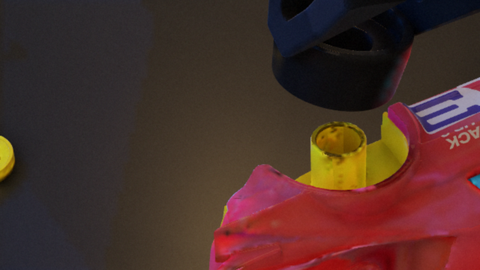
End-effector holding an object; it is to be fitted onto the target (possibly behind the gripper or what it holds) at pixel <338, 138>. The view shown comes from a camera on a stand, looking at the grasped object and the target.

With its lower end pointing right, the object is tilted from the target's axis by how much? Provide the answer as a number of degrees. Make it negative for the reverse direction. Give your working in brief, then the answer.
Lower end at (333, 76)
10 mm back along its center line: (339, 51)
If it were straight, that would be at (333, 53)
The difference has a component of 5.7 px right
At about 2.91 px/mm, that's 5.7 / 2.91 = 2.0 mm
Its top leans asin(2.0 / 10) = 12° that way, so its lower end points left
Final answer: -12
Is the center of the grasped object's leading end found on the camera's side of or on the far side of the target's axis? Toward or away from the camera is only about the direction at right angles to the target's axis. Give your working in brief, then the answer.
Lower end at (333, 76), target at (338, 138)
Gap along the axis ≈ 26.2 mm
Pushed straight on, it lands at (333, 133)
Its miss has a component of 5.1 px away from the camera
Scale that way ≈ 1.8 px/mm
Offset = 5.1 / 1.8 = 2.8 mm
Final answer: Far side
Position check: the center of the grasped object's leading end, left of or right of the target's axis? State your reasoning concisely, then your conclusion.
Lower end at (333, 76), target at (338, 138)
Gap along the axis ≈ 26.2 mm
Pushed straight on, it lands at (333, 133)
Its miss has a component of 4.6 px left
Scale that way ≈ 2.78 px/mm
Offset = 4.6 / 2.78 = 1.7 mm
Final answer: Left
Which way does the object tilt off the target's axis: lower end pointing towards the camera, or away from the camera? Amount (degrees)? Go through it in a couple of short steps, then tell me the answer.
If it were straight, the object would be seen about 52° from end-on
It's seen about 59° from end-on
Its top leans 59 - 52 = 7° away from the camera, so its lower end points towards the camera
Final answer: Towards, 7 degrees
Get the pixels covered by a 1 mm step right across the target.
2.8
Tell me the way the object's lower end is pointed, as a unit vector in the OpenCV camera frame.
[-0.16, 0.81, 0.56]
